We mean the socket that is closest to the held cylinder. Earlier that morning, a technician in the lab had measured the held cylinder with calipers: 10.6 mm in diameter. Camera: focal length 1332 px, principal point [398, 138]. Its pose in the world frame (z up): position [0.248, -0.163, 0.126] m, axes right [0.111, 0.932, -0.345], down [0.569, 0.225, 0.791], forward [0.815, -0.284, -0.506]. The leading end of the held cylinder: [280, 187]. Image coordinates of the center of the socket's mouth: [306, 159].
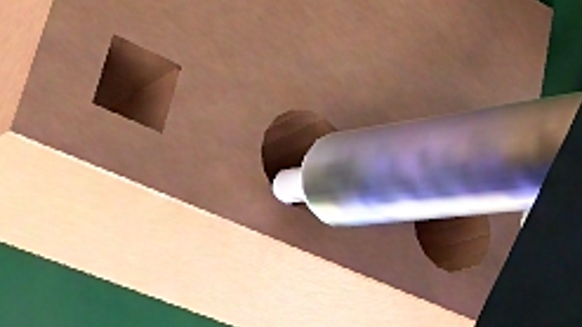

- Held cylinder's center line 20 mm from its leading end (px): [397, 172]
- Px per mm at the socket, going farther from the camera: 6.6
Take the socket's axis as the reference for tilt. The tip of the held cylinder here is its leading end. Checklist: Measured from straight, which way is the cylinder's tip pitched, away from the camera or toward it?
The tip is pitched 4° toward the camera.
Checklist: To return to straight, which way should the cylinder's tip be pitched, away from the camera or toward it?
The tip should be pitched 4° away from the camera.
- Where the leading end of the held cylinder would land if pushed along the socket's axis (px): [271, 190]
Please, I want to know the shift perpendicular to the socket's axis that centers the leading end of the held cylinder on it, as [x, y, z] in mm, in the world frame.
[1.7, 1.6, -6.4]
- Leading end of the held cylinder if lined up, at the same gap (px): [316, 155]
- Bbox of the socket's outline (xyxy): [261, 109, 349, 210]
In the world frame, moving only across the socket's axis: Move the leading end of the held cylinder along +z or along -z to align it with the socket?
-z
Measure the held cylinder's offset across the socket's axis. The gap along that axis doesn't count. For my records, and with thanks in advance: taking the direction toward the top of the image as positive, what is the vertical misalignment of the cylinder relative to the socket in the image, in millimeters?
-1.9 mm
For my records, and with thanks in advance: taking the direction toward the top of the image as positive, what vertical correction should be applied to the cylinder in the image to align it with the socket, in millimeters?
+1.9 mm
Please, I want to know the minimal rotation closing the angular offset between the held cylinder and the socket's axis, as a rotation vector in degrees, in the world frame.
[-1, -1, 10]
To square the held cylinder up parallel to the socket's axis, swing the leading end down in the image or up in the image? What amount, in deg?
9 degrees down
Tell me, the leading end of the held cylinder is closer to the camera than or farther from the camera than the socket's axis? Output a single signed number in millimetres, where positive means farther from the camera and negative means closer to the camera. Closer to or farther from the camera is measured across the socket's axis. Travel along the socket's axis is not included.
-6.5
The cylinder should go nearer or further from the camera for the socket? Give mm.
Further, 6.5 mm.
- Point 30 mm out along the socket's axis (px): [458, 96]
